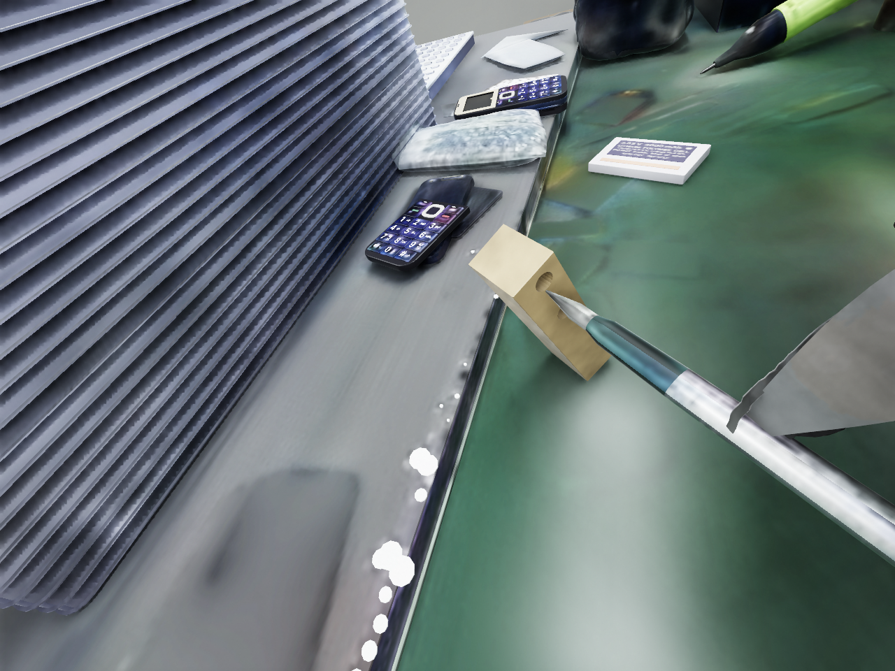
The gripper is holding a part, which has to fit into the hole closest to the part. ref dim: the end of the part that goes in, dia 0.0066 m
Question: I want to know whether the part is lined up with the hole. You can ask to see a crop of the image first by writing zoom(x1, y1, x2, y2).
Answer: zoom(510, 240, 620, 350)
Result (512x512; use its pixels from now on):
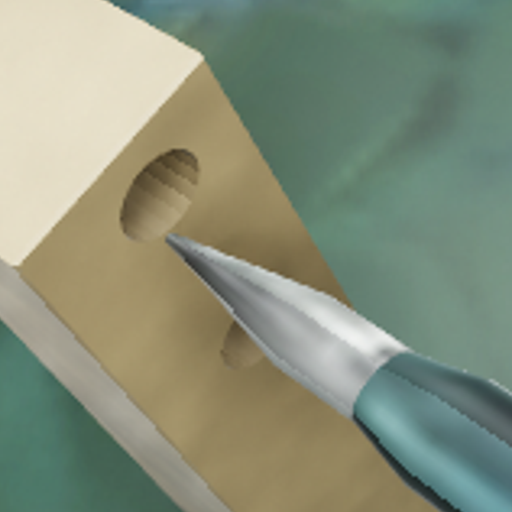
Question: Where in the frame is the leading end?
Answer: (169, 237)
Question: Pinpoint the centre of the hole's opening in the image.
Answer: (160, 196)
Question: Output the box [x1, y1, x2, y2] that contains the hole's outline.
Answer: [120, 149, 199, 241]
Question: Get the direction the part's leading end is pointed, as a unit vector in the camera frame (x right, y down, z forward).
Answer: [-0.56, -0.58, 0.60]
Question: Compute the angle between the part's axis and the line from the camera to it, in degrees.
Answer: 60°
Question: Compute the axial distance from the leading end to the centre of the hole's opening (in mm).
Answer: 1.9 mm
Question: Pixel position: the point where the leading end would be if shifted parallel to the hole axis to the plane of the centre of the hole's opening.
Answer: (153, 226)
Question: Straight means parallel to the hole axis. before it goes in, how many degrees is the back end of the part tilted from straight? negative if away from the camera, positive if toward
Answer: -5°
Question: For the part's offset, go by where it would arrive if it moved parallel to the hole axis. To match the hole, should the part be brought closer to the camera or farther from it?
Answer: Closer
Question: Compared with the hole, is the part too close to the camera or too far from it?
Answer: Too far
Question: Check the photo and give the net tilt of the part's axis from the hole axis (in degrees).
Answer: 5°
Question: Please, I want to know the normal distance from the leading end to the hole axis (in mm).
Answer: 2.9 mm
